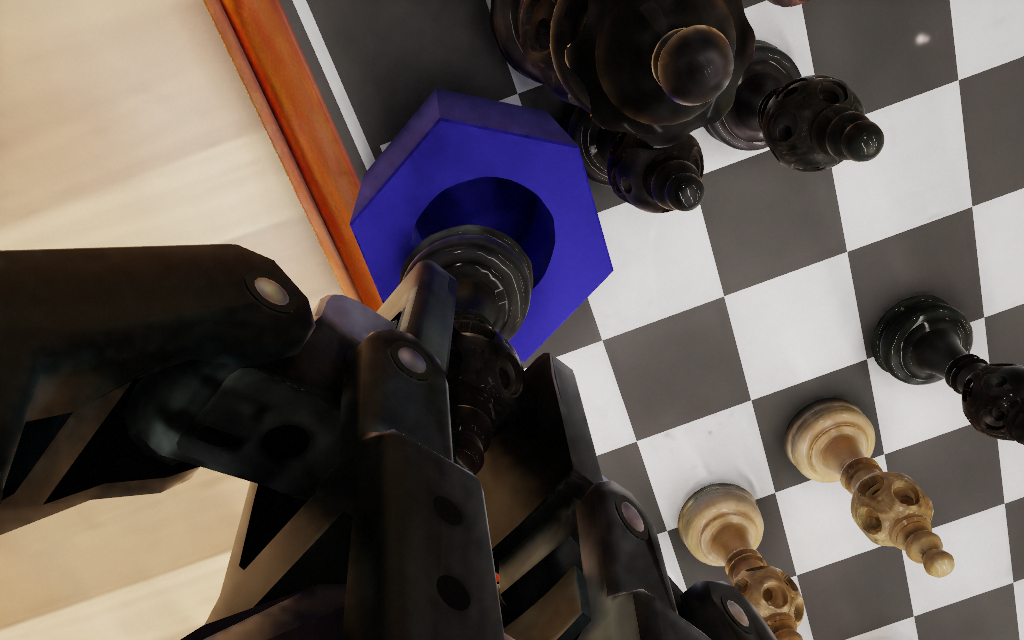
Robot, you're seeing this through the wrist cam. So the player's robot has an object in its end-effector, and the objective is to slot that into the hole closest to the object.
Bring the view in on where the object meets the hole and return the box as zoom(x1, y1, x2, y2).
zoom(250, 170, 650, 570)
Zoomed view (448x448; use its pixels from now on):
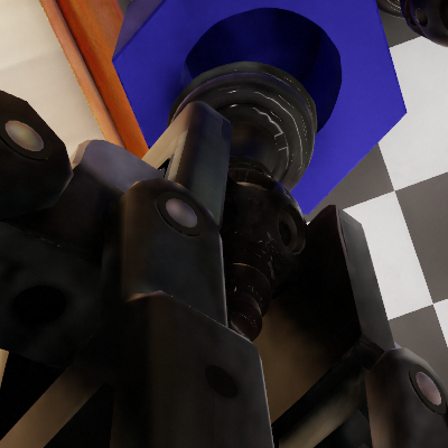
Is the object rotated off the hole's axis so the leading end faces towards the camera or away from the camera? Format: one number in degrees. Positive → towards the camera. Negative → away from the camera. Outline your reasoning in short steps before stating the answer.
Leading end at (244, 132)
50 mm back along its center line: (238, 257)
If it were straight, that would be at (262, 253)
The difference has a component of 0.6 px away from the camera
At about 5.96 px/mm, that's 0.6 / 5.96 = 0.1 mm
Its tail end leans asin(0.1 / 50) = 0° that way
So: 0
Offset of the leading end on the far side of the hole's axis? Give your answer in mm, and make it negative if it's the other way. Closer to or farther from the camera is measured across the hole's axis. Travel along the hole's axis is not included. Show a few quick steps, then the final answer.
Leading end at (244, 132), hole at (263, 88)
Gap along the axis ≈ 4.6 mm
Pushed straight in, it lands at (243, 123)
Its miss has a component of 31.1 px away from the camera
Scale that way ≈ 4.68 px/mm
Offset = 31.1 / 4.68 = 6.6 mm
So: 6.6
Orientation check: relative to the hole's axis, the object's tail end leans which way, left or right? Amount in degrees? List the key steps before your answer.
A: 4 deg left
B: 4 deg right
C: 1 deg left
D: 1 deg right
Leading end at (244, 132)
50 mm back along its center line: (238, 257)
If it were straight, that would be at (262, 253)
The difference has a component of 23.9 px left
At about 6.8 px/mm, that's 23.9 / 6.8 = 3.5 mm
Its tail end leans asin(3.5 / 50) = 4° that way, so its leading end points right
So: A
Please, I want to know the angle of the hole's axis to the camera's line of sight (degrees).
19 deg
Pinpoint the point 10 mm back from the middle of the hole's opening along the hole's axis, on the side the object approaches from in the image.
(267, 104)
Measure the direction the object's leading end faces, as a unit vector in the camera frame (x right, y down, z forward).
[-0.03, -0.41, 0.91]
